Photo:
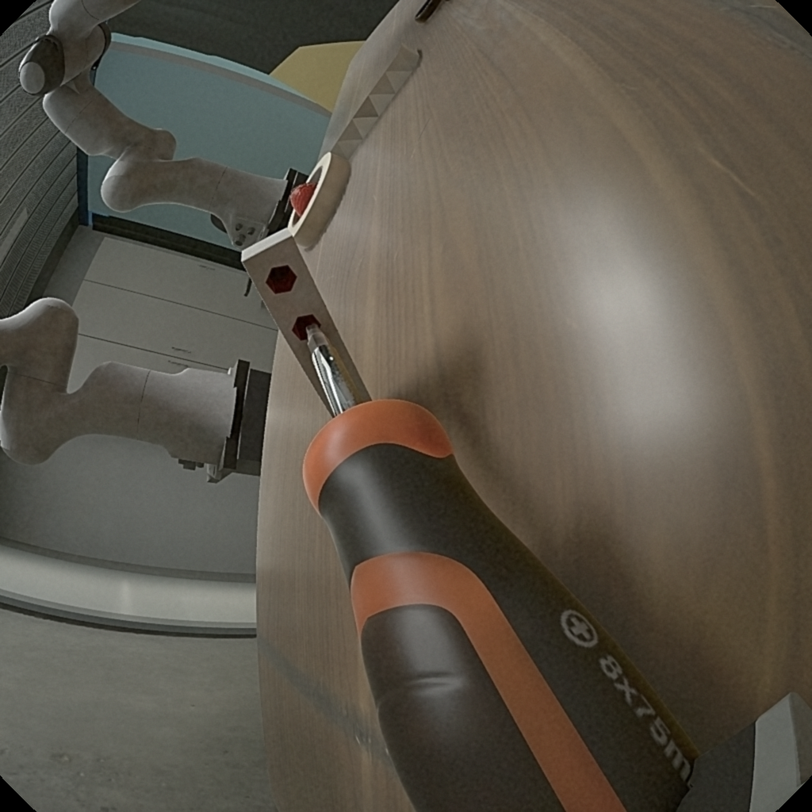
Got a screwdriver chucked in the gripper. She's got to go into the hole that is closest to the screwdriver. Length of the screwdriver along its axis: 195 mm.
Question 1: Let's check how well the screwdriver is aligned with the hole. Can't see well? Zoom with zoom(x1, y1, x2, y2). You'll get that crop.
zoom(270, 280, 370, 380)
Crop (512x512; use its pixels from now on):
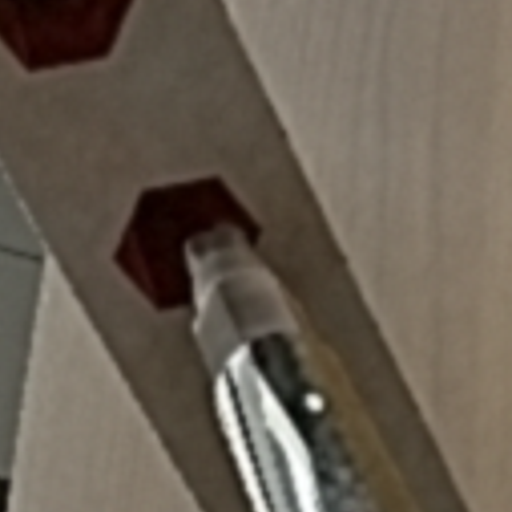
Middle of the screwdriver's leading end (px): (210, 240)
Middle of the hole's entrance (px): (187, 244)
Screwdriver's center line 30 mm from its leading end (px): (297, 430)
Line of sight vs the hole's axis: 24°
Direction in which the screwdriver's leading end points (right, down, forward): [-0.39, -0.56, 0.74]
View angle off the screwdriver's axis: 25°
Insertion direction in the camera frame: [-0.38, -0.55, 0.74]
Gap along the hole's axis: 1.7 mm
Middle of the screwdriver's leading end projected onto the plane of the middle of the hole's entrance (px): (207, 231)
